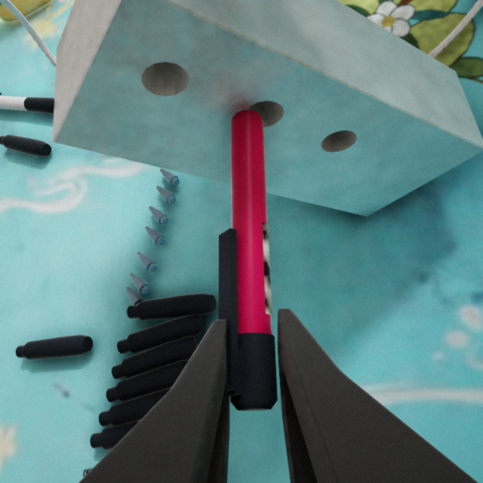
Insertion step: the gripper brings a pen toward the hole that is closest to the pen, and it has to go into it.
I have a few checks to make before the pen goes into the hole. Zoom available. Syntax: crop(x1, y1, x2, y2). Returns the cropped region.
crop(160, 60, 340, 240)
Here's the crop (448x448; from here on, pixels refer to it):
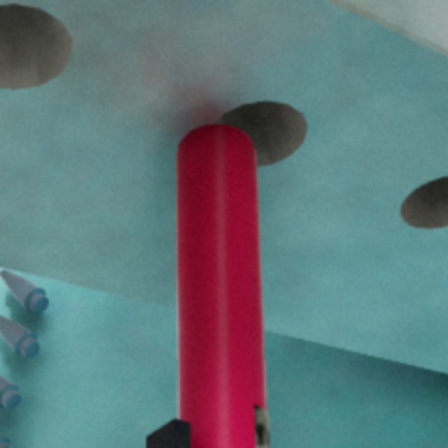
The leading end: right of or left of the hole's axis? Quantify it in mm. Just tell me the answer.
Left, 5.4 mm
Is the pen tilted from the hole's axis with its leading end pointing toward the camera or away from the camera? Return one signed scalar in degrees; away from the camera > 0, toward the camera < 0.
1
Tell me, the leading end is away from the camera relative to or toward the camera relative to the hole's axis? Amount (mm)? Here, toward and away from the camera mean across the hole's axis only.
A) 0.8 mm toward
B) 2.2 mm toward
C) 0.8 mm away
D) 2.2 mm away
B
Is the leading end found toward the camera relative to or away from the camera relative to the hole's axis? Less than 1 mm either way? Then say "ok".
Toward
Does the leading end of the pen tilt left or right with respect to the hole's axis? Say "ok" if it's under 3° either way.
Right
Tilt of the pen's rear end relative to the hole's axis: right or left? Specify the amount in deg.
Left, 6°
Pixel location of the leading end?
(215, 148)
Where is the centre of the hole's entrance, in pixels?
(257, 135)
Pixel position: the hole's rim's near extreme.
(252, 102)
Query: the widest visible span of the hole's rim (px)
101 px
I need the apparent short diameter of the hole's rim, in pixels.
64 px
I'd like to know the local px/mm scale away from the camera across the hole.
5.0
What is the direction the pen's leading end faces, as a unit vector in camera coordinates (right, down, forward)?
[-0.02, -0.92, 0.40]
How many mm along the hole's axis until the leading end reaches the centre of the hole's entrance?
2.3 mm
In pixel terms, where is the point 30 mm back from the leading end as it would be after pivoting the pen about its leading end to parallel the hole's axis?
(249, 362)
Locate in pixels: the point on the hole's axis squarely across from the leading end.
(260, 150)
